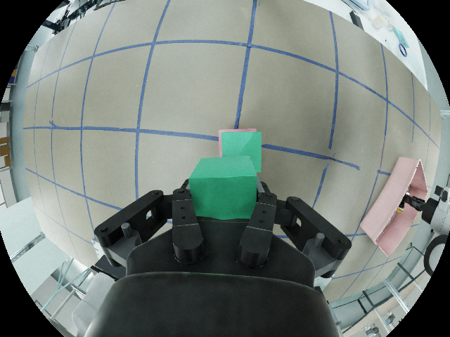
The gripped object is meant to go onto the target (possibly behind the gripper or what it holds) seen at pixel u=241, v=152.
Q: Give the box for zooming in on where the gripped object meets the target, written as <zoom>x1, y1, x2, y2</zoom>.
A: <zoom>180, 110, 290, 220</zoom>
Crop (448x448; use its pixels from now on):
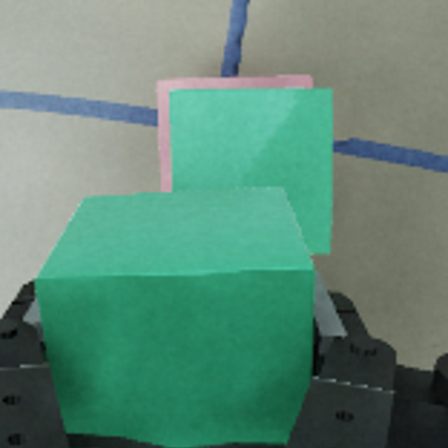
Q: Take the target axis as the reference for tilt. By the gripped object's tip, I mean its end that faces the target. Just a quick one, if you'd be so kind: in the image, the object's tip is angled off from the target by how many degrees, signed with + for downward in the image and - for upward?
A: -7.2°
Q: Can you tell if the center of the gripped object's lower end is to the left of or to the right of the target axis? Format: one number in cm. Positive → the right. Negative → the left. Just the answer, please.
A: -1.80
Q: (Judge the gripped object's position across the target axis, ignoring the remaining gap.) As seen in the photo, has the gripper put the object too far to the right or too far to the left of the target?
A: It has put it too far to the left.
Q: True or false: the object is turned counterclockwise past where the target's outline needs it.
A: True
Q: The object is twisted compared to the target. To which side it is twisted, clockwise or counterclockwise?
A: Counterclockwise
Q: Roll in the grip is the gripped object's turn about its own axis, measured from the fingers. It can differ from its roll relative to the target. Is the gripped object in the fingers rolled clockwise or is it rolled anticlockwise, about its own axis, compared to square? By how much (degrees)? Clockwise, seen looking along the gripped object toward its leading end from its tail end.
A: 5.8° anticlockwise
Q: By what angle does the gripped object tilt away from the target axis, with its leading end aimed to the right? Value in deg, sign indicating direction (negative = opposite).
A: -0.2
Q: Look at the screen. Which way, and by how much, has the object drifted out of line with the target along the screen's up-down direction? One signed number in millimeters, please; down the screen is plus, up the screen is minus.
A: +23.1 mm
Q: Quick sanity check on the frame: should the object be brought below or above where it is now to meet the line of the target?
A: Above
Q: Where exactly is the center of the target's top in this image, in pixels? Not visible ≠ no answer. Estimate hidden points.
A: (252, 173)
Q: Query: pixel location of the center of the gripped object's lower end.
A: (187, 279)
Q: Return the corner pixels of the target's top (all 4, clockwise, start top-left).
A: (167, 88), (333, 87), (332, 255), (172, 258)
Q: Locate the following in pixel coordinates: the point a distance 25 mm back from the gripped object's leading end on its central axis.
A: (185, 325)
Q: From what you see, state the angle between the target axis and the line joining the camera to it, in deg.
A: 8.5
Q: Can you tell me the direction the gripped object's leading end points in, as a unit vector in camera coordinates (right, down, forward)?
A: [0.03, -0.35, 0.94]
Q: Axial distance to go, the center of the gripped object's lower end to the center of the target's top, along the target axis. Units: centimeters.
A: Hard to tell when looking along the axis: roughly 2.70 to 4.80 cm. A look from the side would help.
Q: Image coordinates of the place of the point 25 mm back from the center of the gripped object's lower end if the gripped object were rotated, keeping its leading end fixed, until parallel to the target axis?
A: (184, 312)
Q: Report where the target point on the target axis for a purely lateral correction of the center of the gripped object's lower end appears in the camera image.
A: (261, 189)
